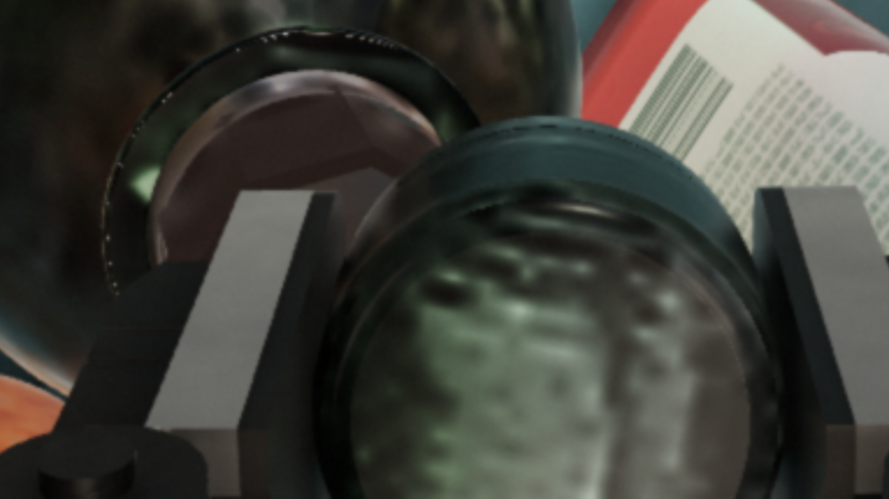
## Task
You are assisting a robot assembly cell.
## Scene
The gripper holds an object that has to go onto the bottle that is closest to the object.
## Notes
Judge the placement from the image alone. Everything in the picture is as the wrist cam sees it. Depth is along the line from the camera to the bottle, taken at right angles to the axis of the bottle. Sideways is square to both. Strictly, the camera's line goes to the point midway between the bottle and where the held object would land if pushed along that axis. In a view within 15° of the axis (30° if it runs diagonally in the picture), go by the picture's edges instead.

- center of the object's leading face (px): (548, 323)
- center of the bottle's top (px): (345, 306)
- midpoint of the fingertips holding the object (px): (550, 358)
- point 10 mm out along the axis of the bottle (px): (372, 364)
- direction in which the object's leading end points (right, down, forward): [0.02, -0.11, 0.99]
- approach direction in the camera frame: [-0.25, -0.19, 0.95]
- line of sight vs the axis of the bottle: 25°
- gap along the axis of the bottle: 11.2 mm
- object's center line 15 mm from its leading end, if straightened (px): (614, 420)
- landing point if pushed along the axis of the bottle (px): (506, 261)
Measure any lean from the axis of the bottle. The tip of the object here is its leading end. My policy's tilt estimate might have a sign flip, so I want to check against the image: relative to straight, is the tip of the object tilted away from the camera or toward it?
The tip is tilted away from the camera.
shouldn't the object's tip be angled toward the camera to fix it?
yes
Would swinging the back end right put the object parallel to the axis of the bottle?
yes
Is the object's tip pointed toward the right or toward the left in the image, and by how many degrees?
Toward the right, 11°
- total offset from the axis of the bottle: 12.2 mm
